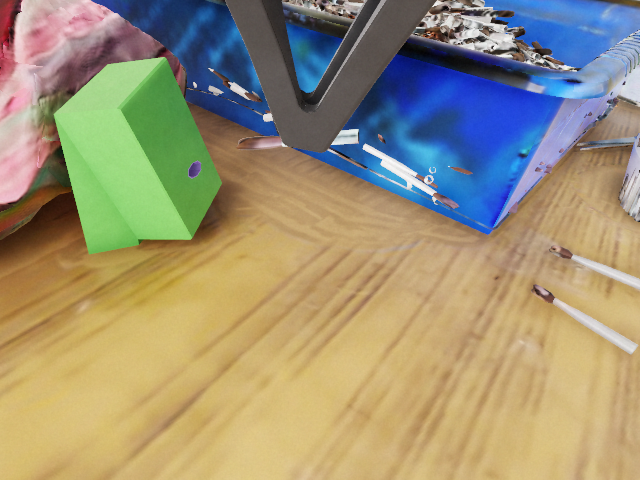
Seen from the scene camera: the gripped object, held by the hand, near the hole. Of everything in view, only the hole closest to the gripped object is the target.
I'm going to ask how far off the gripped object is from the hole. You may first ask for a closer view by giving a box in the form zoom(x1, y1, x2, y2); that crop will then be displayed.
zoom(120, 60, 290, 230)
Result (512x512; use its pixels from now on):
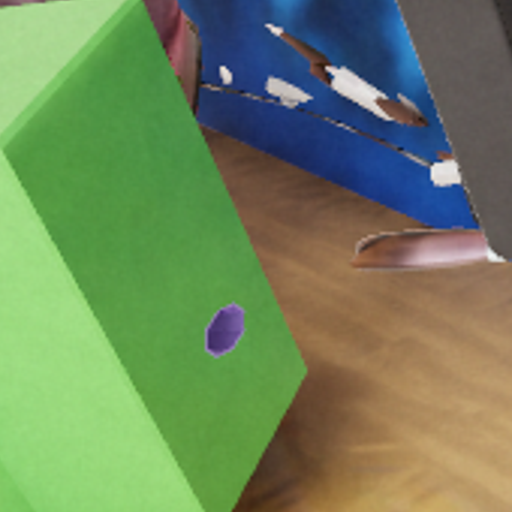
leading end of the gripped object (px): (350, 253)
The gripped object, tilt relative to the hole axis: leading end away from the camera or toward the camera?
toward
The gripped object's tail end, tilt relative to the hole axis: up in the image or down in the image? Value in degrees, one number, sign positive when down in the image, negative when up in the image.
-0.4
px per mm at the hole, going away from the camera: 4.6
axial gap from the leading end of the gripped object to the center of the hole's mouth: 16.8 mm
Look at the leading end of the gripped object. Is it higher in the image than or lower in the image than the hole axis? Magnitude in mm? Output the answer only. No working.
higher, 7.9 mm
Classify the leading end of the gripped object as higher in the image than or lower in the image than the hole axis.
higher
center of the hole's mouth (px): (225, 330)
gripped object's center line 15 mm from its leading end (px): (478, 245)
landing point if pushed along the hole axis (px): (220, 261)
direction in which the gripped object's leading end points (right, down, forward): [-0.98, 0.02, 0.20]
